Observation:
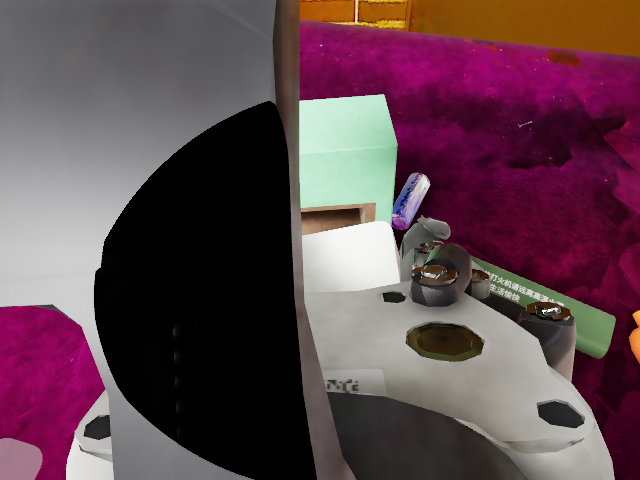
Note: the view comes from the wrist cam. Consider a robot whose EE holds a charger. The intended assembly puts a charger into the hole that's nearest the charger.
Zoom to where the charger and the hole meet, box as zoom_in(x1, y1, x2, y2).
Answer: zoom_in(220, 100, 450, 330)
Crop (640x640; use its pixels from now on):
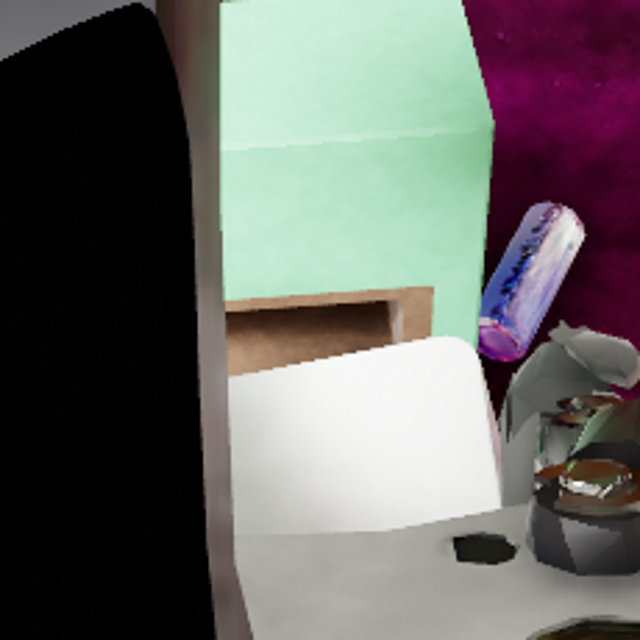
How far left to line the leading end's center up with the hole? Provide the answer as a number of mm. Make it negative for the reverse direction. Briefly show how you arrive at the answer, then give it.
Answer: Leading end at (341, 398), hole at (272, 357)
Gap along the axis ≈ 23.9 mm
Pushed straight in, it lands at (330, 291)
Its miss has a component of 63.0 px right
Scale that way ≈ 5.94 px/mm
Offset = 63.0 / 5.94 = 10.6 mm
Answer: 10.6
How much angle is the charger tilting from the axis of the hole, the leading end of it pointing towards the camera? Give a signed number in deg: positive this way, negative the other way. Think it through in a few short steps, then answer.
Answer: If it were straight, the charger would be seen about 47° from end-on
It's seen about 56° from end-on
Its back end leans 56 - 47 = 9° farther from the camera, so its leading end points closer to the camera
Answer: 9
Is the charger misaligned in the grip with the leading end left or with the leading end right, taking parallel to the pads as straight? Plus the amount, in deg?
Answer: 1° left
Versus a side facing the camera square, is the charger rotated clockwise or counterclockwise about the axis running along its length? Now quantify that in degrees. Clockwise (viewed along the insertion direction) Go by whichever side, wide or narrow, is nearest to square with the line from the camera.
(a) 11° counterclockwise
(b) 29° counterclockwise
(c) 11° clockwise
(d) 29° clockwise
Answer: a
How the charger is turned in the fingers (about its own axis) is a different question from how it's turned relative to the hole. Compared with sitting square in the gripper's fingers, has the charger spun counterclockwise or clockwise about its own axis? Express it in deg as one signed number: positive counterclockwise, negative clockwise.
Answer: 11
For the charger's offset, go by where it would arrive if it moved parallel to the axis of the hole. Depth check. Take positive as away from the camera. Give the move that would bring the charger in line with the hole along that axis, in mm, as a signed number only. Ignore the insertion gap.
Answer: +14.1
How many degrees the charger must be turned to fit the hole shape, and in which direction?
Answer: 13° clockwise
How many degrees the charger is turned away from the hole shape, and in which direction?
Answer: 13° counterclockwise
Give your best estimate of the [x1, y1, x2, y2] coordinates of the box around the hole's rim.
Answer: [132, 298, 402, 410]
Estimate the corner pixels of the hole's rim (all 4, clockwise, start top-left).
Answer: (132, 318), (402, 298), (401, 392), (151, 410)
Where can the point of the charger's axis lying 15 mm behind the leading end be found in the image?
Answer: (347, 484)
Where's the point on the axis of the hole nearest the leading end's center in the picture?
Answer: (277, 463)
